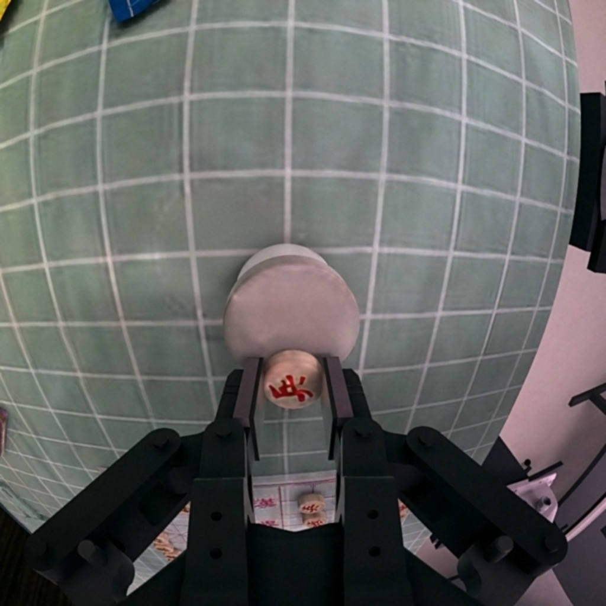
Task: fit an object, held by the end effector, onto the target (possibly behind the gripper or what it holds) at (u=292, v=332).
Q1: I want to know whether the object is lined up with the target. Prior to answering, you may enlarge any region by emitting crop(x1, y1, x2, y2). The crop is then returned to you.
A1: crop(180, 220, 440, 480)
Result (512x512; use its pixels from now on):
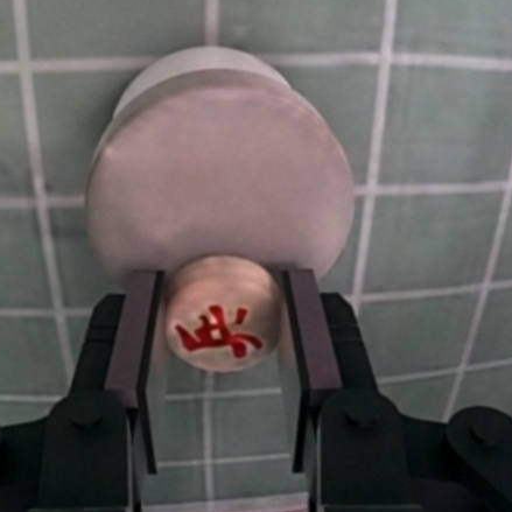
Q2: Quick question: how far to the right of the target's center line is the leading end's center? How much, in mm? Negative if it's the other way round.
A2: -2.6
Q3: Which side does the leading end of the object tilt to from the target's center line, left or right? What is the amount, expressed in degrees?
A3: right, 5°
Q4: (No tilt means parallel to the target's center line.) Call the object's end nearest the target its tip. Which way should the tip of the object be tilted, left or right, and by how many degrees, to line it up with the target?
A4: Left, 5 degrees
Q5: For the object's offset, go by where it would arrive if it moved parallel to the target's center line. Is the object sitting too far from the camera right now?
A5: Yes
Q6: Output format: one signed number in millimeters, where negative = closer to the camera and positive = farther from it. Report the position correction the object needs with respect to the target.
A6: -18.8
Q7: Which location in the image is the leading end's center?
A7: [222, 300]
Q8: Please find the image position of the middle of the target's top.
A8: [222, 220]
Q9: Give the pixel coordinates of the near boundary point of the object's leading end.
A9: [214, 253]
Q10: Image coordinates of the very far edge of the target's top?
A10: [238, 324]
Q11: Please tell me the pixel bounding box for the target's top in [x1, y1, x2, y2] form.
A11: [86, 89, 354, 325]
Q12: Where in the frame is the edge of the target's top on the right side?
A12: [355, 198]
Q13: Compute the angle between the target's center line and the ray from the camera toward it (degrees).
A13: 30°
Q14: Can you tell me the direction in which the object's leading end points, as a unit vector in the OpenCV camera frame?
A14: [-0.03, -0.42, 0.91]
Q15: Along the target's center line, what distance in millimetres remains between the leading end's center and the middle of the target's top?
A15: 1.7 mm
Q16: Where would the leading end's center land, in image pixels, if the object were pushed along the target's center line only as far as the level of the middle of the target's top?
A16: [222, 296]
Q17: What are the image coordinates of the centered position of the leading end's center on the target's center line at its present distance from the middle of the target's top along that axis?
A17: [223, 224]
